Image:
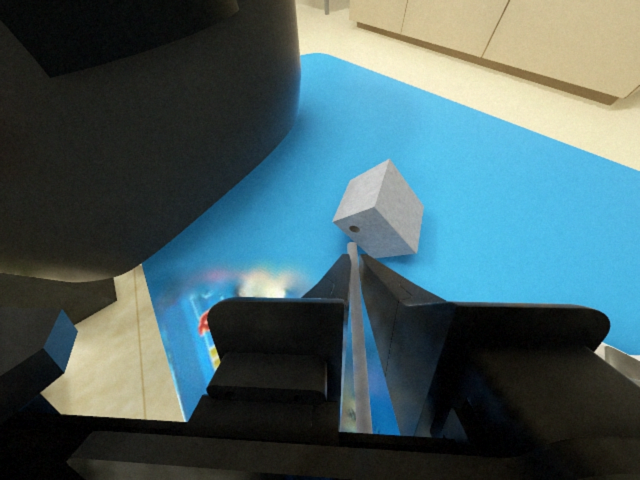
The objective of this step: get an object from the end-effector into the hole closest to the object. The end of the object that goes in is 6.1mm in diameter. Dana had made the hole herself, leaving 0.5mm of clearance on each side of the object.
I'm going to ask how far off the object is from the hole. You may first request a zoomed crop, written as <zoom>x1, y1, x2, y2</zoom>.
<zoom>290, 210, 390, 310</zoom>
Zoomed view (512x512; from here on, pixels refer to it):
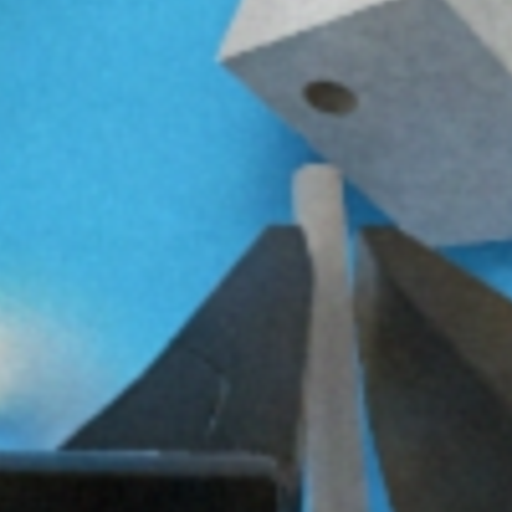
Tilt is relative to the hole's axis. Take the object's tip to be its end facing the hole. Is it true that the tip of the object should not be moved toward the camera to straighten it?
No
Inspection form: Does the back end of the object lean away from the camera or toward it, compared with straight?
The back end leans 5.3° toward the camera.
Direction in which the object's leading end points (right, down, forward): [0.03, -0.82, 0.57]
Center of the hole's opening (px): [330, 98]
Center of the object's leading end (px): [316, 174]
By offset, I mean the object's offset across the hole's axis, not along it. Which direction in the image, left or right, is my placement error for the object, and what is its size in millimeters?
Right, 2 mm
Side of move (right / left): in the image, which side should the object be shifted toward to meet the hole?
Left
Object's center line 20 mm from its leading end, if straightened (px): [267, 316]
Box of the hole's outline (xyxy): [303, 80, 358, 115]
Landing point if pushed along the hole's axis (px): [336, 118]
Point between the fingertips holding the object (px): [319, 269]
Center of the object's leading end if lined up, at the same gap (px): [309, 155]
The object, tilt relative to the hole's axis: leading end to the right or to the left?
Left
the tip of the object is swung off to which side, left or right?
left
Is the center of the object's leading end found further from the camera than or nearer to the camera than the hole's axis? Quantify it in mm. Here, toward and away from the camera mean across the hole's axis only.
4 mm further
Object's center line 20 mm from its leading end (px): [327, 322]
